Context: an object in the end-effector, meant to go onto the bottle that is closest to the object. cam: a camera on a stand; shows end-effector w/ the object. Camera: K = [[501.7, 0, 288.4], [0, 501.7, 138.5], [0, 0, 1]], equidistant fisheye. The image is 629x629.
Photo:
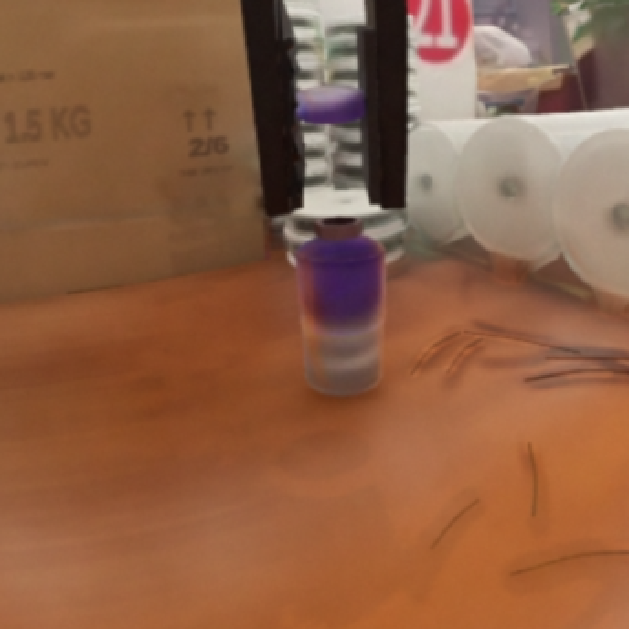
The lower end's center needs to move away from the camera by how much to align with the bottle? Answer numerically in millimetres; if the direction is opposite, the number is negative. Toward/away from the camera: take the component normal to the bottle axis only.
6
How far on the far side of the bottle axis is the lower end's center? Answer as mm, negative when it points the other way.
-6
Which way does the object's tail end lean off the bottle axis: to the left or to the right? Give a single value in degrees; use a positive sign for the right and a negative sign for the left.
0.2
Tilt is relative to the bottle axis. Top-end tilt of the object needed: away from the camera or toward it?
The top end needs tilting 12.9° away from the camera.
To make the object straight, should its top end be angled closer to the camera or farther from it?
It should be angled farther from the camera.
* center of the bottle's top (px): [338, 220]
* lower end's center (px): [330, 117]
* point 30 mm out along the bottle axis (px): [333, 114]
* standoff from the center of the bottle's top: 30 mm
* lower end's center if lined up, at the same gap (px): [333, 116]
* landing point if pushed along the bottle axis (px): [336, 226]
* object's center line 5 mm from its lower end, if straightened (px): [329, 98]
